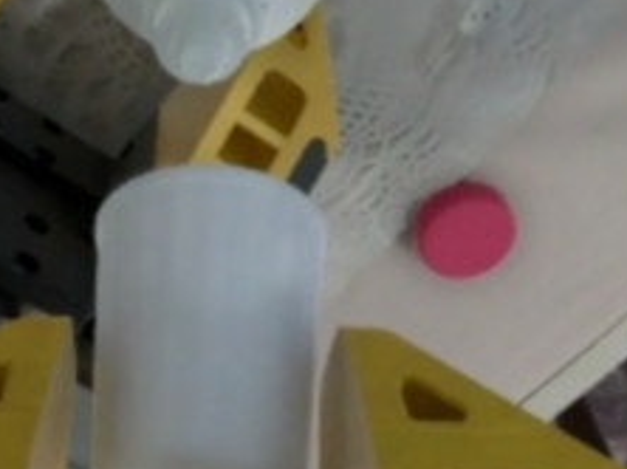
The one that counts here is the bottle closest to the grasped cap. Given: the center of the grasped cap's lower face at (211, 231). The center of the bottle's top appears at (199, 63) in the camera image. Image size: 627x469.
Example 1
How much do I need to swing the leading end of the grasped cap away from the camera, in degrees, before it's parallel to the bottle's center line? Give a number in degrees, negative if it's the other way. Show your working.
If it were straight, the grasped cap would be seen about 34° from end-on
It's seen about 56° from end-on
Its tail end leans 56 - 34 = 22° away from the camera, so its leading end points towards the camera
Answer: 22
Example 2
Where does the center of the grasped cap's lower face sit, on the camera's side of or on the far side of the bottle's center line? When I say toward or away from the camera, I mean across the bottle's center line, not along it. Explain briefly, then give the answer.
Leading end at (211, 231), bottle at (199, 63)
Gap along the axis ≈ 33.9 mm
Pushed straight on, it lands at (214, 87)
Its miss has a component of 23.8 px away from the camera
Scale that way ≈ 6.72 px/mm
Offset = 23.8 / 6.72 = 3.5 mm
Answer: Far side
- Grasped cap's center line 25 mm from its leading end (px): (201, 446)
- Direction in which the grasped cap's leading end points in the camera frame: [0.04, -0.75, 0.66]
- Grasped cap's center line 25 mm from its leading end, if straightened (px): (207, 388)
